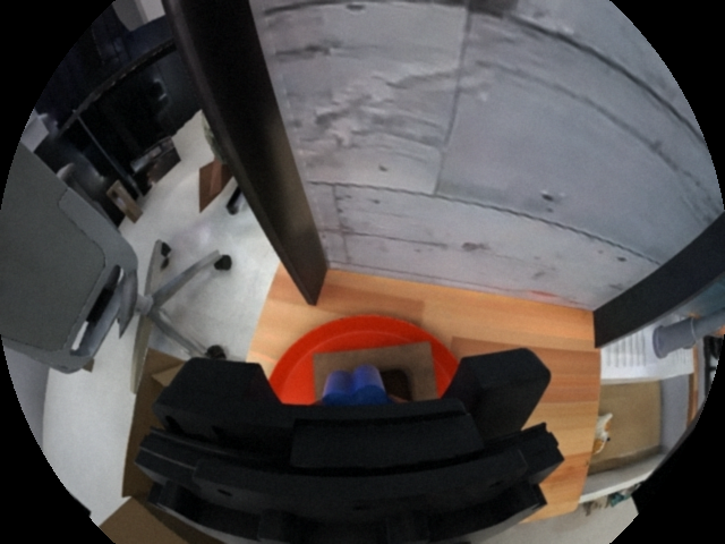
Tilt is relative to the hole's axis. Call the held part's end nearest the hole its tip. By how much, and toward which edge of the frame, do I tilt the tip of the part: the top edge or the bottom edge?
21.8° toward the bottom edge
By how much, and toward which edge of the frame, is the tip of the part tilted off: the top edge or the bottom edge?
21.8° toward the top edge
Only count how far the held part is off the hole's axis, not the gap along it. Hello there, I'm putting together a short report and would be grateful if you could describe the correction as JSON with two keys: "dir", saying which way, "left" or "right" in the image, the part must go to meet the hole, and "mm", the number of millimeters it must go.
{"dir": "right", "mm": 22}
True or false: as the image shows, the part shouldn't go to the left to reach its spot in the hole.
True
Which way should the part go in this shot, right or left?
It should go right.
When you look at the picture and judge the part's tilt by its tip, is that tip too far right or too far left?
The tip is too far left.
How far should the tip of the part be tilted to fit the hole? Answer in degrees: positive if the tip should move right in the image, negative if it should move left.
+6.0°
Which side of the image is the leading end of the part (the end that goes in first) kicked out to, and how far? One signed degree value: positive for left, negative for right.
6.0°
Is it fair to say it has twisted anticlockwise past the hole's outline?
Yes
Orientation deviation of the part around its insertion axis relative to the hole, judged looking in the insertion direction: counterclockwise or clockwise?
counterclockwise
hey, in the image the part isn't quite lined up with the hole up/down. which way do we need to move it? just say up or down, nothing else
down
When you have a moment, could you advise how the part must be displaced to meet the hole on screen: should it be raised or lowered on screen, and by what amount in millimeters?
Lowered, 2 mm
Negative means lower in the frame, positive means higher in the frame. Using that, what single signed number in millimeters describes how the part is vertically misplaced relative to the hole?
+2 mm
